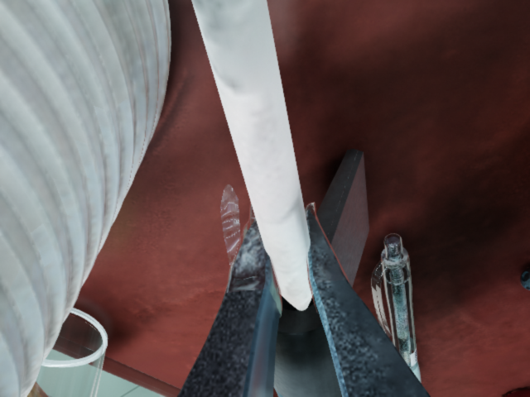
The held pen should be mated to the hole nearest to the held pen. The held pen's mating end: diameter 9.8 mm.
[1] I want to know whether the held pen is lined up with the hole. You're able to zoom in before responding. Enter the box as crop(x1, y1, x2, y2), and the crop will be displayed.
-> crop(230, 180, 420, 370)
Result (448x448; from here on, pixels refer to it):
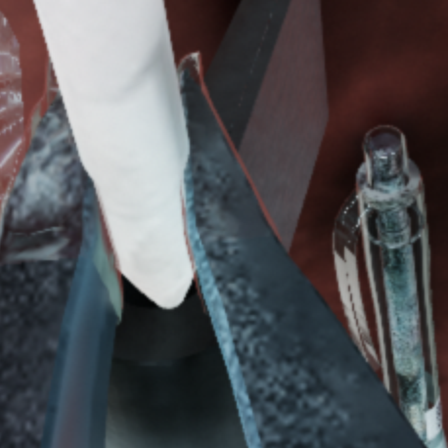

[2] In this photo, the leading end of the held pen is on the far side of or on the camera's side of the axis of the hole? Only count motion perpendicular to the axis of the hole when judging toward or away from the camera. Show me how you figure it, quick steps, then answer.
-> Leading end at (168, 293), hole at (156, 259)
Gap along the axis ≈ 2.4 mm
Pushed straight in, it lands at (171, 306)
Its miss has a component of 48.9 px towards the camera
Scale that way ≈ 7.55 px/mm
Offset = 48.9 / 7.55 = 6.5 mm
Answer: camera's side

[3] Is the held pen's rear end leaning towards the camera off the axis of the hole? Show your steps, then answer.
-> If it were straight, the held pen would be seen about 36° from end-on
It's seen about 28° from end-on
Its rear end leans 36 - 28 = 8° towards the camera, so its leading end points away from the camera
Answer: yes

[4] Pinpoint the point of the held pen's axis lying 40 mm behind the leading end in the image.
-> (117, 74)

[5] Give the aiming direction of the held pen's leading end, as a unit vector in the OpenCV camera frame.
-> [0.15, 0.59, 0.79]

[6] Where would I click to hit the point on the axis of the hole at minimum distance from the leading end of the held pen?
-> (153, 246)
